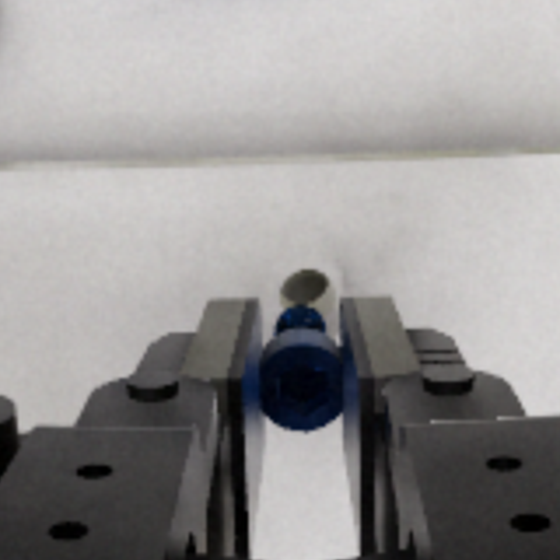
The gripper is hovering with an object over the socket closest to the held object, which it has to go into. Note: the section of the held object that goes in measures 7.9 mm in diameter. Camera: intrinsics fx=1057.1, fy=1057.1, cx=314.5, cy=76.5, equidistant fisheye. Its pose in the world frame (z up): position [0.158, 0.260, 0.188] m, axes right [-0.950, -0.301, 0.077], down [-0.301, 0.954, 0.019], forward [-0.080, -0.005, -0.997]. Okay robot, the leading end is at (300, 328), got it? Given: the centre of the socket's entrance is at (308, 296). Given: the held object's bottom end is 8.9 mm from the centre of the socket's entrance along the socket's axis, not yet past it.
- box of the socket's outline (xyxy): [280, 269, 335, 323]
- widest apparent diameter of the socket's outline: 56 px
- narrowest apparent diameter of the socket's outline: 53 px
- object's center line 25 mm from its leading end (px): (302, 382)
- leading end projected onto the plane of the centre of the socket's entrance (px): (296, 314)
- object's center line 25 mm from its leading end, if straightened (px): (312, 376)
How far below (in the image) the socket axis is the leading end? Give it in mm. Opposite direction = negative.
3.0
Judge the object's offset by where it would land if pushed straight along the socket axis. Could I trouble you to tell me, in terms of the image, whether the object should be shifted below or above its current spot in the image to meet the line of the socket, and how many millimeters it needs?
Above, 3.0 mm
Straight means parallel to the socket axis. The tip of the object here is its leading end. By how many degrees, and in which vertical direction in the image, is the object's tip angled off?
2° up
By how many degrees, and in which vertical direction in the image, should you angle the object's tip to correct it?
2° down
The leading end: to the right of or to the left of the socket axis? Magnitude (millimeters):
left, 1.8 mm
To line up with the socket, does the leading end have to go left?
no
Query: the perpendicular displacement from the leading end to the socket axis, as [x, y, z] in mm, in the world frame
[-0.8, -3.4, 0.0]
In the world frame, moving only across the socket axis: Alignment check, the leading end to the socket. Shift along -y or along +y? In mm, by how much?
-y, 3.4 mm
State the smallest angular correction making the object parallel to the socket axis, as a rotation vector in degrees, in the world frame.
[3, -2, 0]
